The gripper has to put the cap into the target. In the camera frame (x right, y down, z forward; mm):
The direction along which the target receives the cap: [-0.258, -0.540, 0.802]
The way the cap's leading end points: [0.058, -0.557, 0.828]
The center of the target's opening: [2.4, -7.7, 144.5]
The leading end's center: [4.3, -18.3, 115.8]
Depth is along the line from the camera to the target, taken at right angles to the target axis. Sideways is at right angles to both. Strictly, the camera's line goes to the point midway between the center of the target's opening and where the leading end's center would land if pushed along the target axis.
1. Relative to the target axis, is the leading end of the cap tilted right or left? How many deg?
16 degrees right
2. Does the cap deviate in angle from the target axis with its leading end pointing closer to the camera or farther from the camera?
farther
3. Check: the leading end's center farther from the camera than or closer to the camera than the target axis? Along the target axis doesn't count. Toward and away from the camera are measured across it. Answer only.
closer
